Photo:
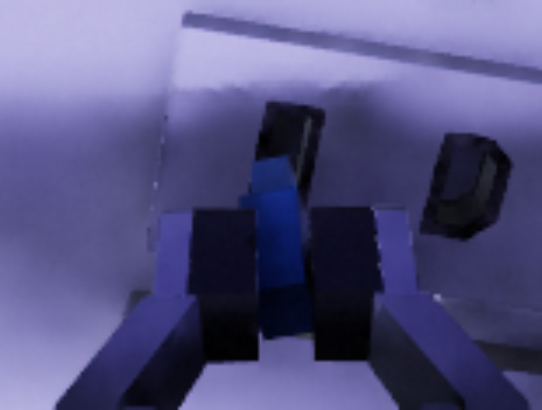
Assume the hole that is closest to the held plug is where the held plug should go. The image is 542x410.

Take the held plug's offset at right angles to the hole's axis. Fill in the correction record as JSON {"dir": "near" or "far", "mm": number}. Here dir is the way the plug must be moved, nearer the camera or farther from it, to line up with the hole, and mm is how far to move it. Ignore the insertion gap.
{"dir": "far", "mm": 4.1}

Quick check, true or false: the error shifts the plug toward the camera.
True

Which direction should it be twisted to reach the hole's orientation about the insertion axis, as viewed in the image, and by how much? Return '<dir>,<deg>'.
clockwise,24

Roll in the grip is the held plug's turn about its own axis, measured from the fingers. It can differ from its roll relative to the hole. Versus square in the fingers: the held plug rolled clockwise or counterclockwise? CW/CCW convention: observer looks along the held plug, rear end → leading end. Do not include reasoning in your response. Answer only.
counterclockwise

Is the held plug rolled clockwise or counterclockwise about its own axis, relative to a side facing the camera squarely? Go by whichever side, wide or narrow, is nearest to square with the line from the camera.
counterclockwise

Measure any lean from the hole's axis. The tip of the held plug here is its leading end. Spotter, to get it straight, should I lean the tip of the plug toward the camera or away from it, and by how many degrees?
Away from the camera, 7°

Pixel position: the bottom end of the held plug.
(282, 201)

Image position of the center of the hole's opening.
(285, 158)

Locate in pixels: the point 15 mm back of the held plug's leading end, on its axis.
(283, 259)

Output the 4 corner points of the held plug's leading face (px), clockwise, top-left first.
(251, 162), (287, 154), (312, 240), (277, 246)

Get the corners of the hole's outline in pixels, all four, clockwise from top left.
(275, 111), (313, 117), (294, 204), (258, 198)

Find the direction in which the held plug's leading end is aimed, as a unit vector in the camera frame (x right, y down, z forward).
[0.04, -0.45, 0.89]

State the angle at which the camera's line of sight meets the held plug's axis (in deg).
37

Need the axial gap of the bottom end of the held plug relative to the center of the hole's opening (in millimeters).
23.8

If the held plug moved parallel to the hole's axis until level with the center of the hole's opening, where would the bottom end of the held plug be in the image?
(279, 140)
